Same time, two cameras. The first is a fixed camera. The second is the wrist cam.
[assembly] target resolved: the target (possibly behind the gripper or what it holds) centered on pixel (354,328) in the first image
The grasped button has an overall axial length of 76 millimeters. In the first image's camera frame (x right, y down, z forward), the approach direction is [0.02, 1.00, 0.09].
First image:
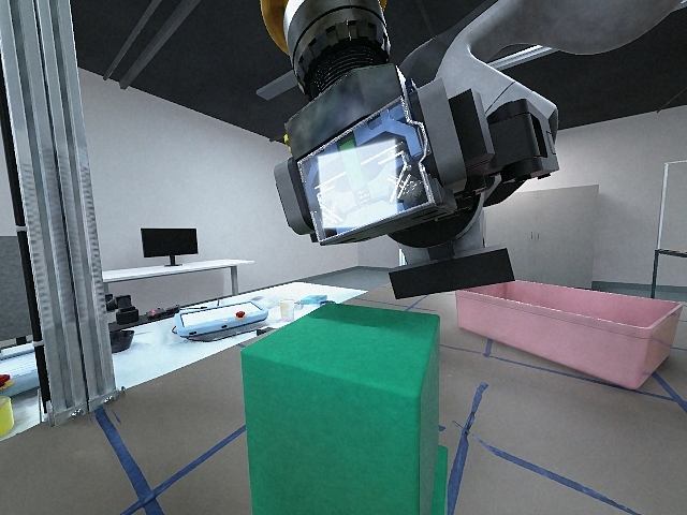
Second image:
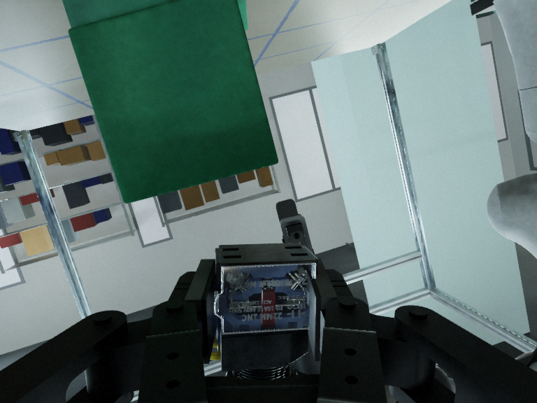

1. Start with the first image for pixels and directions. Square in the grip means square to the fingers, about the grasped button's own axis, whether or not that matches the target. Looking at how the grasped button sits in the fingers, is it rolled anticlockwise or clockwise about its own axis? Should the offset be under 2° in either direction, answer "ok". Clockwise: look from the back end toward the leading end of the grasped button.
clockwise

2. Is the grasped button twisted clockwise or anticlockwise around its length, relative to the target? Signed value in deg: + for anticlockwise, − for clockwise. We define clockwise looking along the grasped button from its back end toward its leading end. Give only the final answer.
-7

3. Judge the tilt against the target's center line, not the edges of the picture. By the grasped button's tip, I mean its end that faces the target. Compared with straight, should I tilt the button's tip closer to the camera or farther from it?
Farther from the camera.

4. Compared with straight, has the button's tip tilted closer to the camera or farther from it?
Closer to the camera.

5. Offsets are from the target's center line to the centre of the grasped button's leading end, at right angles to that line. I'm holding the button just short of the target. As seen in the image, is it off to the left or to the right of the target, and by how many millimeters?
To the right, 11 mm

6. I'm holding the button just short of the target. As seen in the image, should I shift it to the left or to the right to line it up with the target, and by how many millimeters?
To the left, 11 mm

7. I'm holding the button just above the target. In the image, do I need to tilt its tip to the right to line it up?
No

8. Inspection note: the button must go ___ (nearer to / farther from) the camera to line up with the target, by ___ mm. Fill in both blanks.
Farther from, 3 mm

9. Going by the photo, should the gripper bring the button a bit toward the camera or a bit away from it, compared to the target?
A bit away from the camera, 3 mm.
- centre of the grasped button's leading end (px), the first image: (388, 229)
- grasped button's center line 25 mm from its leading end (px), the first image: (366, 147)
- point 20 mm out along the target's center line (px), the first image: (353, 266)
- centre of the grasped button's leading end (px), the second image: (264, 251)
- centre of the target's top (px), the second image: (211, 176)
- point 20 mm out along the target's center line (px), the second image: (226, 230)
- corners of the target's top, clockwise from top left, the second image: (122, 205), (162, 186), (273, 156), (279, 163)
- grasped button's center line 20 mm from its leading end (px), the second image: (263, 304)
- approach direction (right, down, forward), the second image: [-0.26, -0.95, -0.15]
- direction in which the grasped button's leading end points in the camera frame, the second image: [0.01, -0.99, -0.13]
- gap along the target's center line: 31 mm
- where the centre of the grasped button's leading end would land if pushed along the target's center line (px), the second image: (241, 168)
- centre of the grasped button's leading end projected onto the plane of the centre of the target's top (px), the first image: (389, 333)

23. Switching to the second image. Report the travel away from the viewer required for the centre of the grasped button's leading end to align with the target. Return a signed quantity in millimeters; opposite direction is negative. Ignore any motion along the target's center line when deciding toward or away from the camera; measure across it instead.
2
